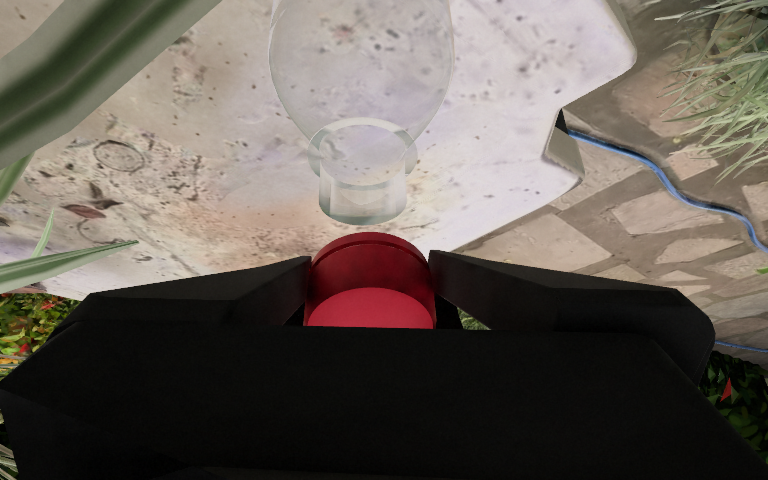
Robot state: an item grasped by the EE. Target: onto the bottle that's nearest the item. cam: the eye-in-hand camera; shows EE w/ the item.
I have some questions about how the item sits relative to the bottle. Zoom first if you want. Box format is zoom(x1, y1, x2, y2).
zoom(220, 100, 480, 360)
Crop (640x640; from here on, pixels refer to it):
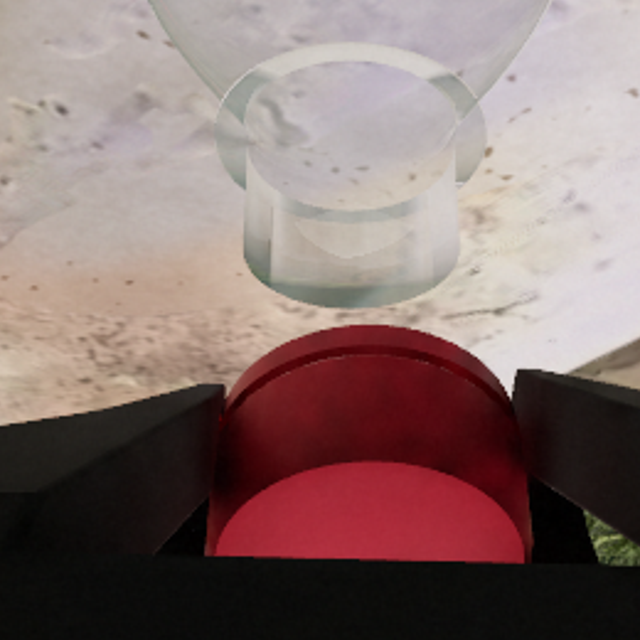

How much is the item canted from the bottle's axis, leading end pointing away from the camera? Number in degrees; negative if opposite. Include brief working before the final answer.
If it were straight, the item would be seen about 65° from end-on
It's seen about 44° from end-on
Its rear end leans 65 - 44 = 21° toward the camera, so its leading end points away from the camera
Final answer: +21

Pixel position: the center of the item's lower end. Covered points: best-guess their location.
(368, 440)

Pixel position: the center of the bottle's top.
(352, 253)

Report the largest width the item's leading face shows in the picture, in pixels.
301 px

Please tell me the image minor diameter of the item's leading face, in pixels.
215 px

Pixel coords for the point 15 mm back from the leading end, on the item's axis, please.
(369, 548)

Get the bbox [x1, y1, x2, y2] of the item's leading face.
[216, 323, 517, 540]

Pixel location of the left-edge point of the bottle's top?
(242, 253)

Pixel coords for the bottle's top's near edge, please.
(350, 187)

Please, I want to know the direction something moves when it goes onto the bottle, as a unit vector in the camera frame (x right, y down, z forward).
[-0.02, -0.87, 0.49]

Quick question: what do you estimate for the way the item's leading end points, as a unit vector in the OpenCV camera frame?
[-0.03, -0.64, 0.76]

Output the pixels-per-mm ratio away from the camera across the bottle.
4.8

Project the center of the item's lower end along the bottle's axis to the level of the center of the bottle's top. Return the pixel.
(366, 252)

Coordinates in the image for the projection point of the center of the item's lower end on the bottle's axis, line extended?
(352, 440)

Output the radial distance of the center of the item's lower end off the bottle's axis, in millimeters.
1.6 mm
